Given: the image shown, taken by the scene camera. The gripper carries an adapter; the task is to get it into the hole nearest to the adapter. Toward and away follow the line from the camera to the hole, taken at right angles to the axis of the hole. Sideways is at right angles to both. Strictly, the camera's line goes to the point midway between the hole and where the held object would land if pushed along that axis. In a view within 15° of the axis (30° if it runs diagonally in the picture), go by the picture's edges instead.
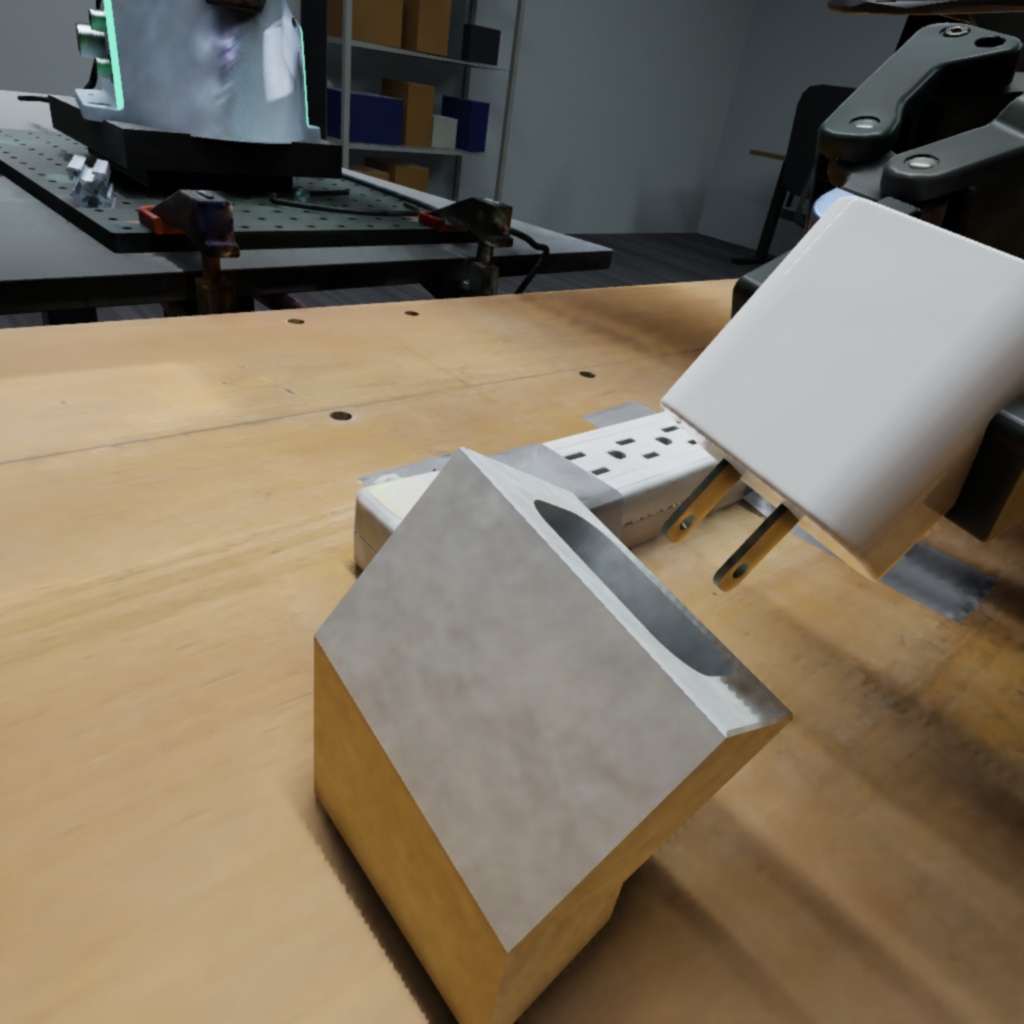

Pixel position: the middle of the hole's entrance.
(631, 583)

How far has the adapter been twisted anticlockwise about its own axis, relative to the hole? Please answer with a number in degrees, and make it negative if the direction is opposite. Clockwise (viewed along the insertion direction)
-8.3

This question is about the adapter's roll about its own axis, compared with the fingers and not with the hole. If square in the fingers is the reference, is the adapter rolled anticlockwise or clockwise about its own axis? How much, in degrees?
0.0°

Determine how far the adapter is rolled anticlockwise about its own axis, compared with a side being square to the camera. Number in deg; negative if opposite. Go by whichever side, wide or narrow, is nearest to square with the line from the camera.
-26.5

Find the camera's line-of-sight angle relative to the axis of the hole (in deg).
78.0°

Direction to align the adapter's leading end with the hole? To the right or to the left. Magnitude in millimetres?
Left, 5 mm

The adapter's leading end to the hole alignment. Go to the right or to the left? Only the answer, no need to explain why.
Left

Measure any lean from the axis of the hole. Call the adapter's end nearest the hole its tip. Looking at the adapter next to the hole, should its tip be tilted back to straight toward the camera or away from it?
Its tip should be tilted back away from the camera.

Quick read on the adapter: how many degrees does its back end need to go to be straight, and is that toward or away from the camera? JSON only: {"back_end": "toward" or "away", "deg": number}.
{"back_end": "toward", "deg": 3.8}

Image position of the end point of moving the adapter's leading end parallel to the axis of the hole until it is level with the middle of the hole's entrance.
(651, 606)

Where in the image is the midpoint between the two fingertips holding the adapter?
(837, 409)

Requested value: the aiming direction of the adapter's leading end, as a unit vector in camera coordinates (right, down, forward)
[-0.64, 0.75, 0.18]

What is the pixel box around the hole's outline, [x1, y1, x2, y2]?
[534, 499, 732, 676]

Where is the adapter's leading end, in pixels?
(692, 562)

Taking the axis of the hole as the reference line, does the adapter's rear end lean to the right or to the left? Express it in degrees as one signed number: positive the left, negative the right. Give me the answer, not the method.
-0.7

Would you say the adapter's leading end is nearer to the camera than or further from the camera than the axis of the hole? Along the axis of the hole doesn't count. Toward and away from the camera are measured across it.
Nearer

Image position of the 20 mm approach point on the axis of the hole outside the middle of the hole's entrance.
(709, 496)

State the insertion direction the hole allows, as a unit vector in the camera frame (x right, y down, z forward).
[-0.61, 0.75, 0.24]

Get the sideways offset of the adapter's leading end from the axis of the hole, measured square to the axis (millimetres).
6 mm
